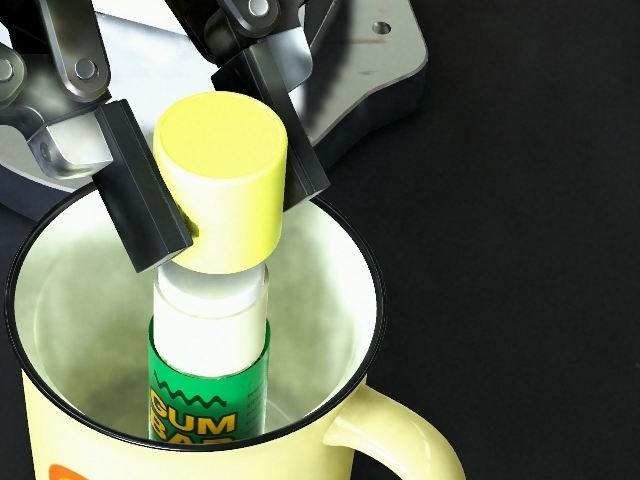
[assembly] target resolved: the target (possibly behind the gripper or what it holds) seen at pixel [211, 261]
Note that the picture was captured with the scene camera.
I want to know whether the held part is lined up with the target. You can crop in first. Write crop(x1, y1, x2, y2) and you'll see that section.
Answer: crop(100, 70, 360, 330)
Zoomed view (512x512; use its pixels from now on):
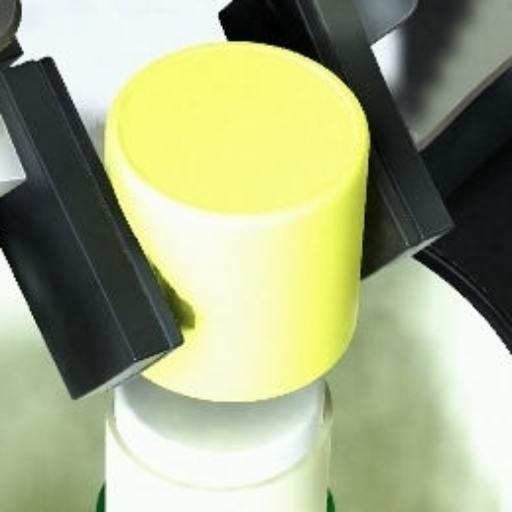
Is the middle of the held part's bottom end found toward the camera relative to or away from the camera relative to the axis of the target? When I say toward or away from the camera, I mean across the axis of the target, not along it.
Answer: Away
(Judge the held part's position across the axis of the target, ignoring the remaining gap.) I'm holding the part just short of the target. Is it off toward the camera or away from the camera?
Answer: It's off away from the camera.
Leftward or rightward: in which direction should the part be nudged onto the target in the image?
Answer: Leftward
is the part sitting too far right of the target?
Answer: yes
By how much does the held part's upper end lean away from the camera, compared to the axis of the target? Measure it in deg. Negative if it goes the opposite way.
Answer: 0
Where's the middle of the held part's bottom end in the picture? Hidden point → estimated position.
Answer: (229, 307)
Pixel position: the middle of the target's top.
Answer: (219, 377)
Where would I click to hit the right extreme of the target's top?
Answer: (325, 380)
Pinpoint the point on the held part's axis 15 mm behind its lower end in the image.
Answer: (233, 218)
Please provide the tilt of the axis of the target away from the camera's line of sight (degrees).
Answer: 42 degrees
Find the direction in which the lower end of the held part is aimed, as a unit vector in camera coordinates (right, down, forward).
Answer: [-0.07, 0.68, 0.73]
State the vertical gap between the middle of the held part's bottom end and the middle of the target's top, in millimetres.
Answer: 5.2 mm
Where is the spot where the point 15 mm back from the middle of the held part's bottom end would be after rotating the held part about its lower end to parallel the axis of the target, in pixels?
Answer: (231, 219)
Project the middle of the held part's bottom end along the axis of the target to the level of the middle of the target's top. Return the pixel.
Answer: (229, 337)
